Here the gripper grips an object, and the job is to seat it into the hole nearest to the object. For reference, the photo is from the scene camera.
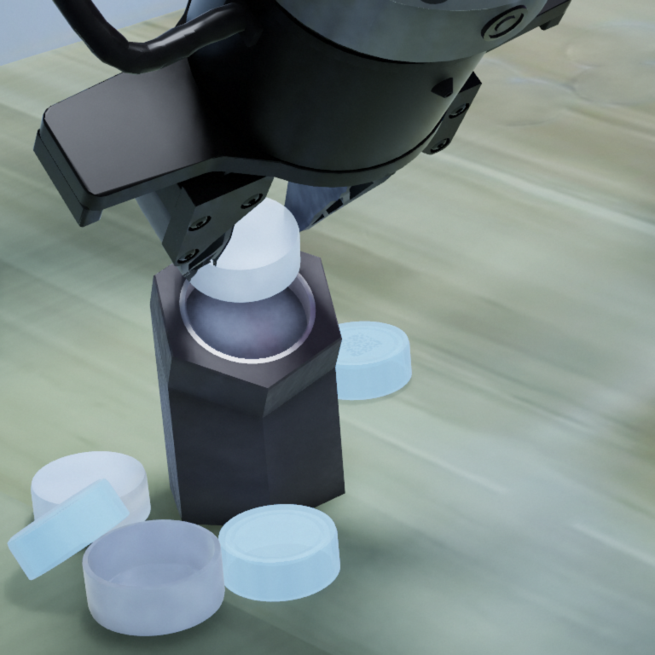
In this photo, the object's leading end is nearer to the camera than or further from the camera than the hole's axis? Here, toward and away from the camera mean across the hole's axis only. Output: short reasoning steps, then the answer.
Leading end at [241, 263], hole at [247, 306]
Gap along the axis ≈ 5.1 mm
Pushed straight in, it lands at [240, 273]
Its miss has a component of 30.2 px further from the camera
Scale that way ≈ 2.95 px/mm
Offset = 30.2 / 2.95 = 10.2 mm
Final answer: Further
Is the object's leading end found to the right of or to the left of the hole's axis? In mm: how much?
Left, 3.7 mm
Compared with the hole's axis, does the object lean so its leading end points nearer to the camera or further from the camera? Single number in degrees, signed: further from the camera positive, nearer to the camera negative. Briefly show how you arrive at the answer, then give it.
If it were straight, the object would be seen about 36° from end-on
It's seen about 48° from end-on
Its back end leans 48 - 36 = 12° further from the camera, so its leading end points nearer to the camera
Final answer: -12
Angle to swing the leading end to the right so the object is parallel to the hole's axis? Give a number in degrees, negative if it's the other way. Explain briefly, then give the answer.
Leading end at [241, 263]
10 mm back along its center line: [240, 236]
If it were straight, that would be at [245, 242]
The difference has a component of 5.7 px to the left
At about 3.65 px/mm, that's 5.7 / 3.65 = 1.6 mm
Its back end leans asin(1.6 / 10) = 9° that way, so its leading end points to the right
Final answer: -9
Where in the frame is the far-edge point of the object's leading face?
[250, 225]
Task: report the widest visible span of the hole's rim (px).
126 px
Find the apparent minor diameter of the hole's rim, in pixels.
103 px
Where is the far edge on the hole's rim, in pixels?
[256, 255]
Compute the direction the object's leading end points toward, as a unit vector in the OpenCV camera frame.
[0.00, 0.72, 0.69]
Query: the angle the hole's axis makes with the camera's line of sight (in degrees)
35°
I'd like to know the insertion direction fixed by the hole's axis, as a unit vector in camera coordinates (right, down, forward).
[-0.13, 0.55, 0.82]
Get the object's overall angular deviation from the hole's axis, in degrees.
14°
